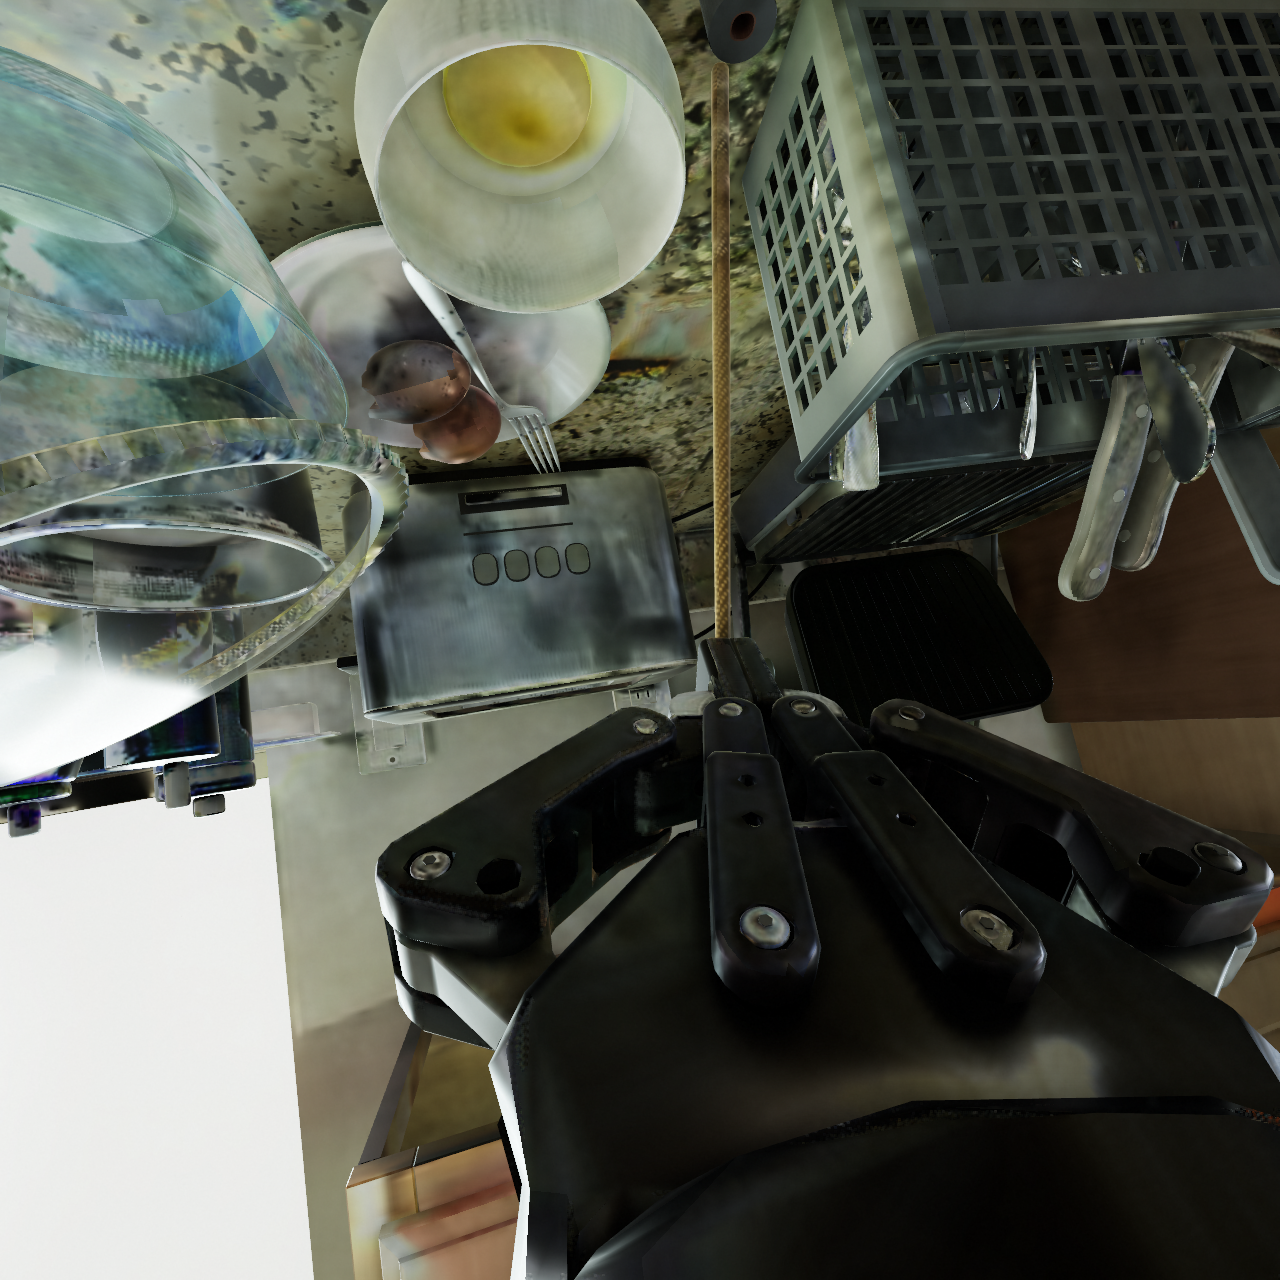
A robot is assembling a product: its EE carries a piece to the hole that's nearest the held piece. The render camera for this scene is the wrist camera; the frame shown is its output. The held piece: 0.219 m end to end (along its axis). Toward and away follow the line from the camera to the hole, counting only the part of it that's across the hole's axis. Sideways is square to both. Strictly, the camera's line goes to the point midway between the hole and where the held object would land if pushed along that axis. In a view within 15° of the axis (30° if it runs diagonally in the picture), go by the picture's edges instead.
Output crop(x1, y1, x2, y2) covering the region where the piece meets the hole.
crop(610, 0, 810, 200)
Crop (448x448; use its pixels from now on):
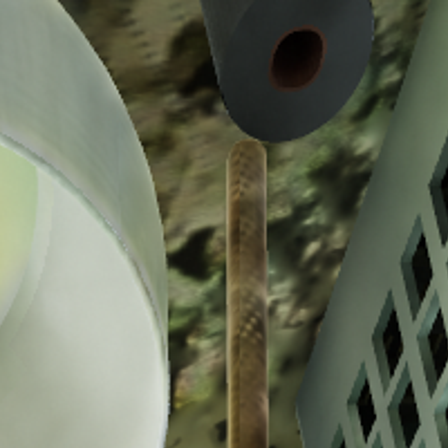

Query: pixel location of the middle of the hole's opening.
[297, 59]

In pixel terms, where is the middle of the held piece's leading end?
[246, 154]

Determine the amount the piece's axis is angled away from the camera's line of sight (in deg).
43

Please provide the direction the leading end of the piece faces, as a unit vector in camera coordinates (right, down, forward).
[0.00, -1.00, 0.07]

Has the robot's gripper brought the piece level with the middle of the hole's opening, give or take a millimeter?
No

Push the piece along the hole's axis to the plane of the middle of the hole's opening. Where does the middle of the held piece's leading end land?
[232, 93]

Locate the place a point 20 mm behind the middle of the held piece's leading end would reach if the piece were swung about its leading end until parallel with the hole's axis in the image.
[275, 280]

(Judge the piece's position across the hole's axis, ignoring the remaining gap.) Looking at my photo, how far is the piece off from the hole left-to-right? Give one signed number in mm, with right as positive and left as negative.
-9.0 mm

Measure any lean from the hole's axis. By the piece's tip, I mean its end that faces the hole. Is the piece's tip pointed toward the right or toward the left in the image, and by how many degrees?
Toward the right, 11°

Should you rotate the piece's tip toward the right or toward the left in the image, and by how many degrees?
Toward the left, 11°
